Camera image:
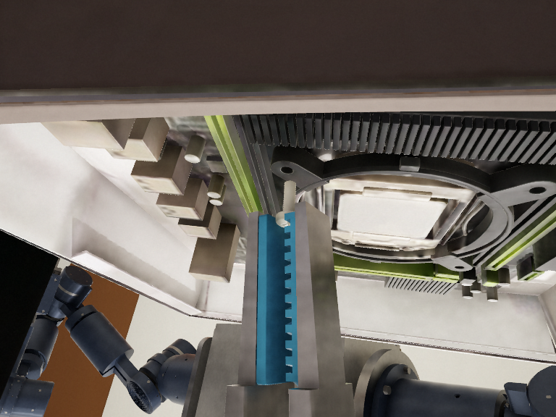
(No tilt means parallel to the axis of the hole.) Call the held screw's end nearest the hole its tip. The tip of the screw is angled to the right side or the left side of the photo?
It is angled to the left side.

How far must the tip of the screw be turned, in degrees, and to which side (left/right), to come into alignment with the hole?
6 degrees, right

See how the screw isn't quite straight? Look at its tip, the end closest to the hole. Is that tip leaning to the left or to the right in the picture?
Left

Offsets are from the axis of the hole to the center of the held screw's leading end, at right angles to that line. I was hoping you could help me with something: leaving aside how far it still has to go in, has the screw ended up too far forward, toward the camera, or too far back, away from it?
forward

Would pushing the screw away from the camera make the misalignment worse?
No

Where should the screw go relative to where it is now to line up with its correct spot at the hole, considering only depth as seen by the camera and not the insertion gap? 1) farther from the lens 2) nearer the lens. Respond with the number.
1

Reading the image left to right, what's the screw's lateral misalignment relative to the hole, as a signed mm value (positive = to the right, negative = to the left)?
+2 mm
